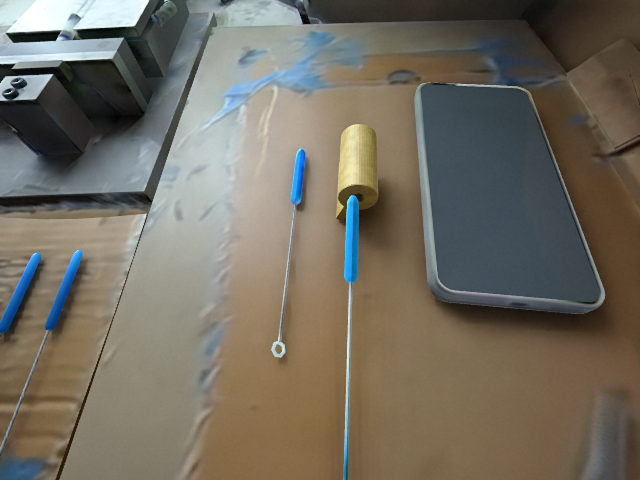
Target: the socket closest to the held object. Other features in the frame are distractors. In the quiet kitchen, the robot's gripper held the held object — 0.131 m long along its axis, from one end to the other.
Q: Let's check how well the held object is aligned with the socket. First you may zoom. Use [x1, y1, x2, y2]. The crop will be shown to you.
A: [290, 150, 390, 250]
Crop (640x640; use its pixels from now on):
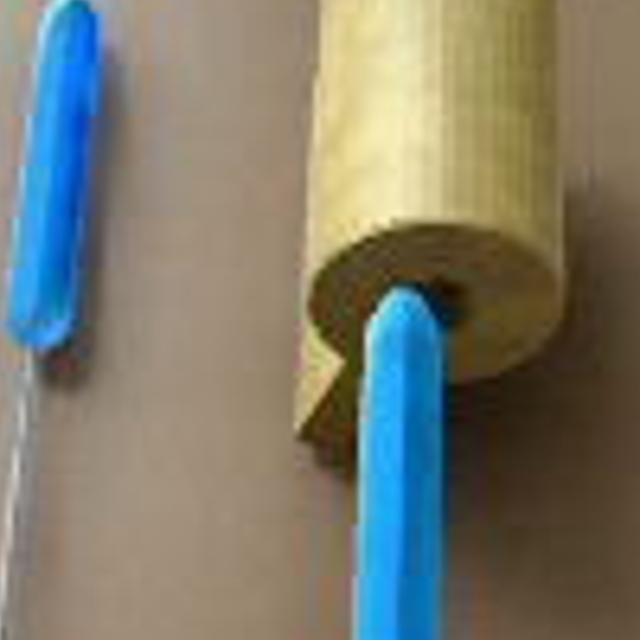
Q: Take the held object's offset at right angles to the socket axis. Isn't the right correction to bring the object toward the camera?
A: No
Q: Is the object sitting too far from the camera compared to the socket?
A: No
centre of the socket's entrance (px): [434, 307]
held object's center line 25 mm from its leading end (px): [396, 584]
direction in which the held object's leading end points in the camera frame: [0.07, -0.88, 0.47]
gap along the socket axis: 0.004 m
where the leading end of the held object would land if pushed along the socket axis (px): [404, 256]
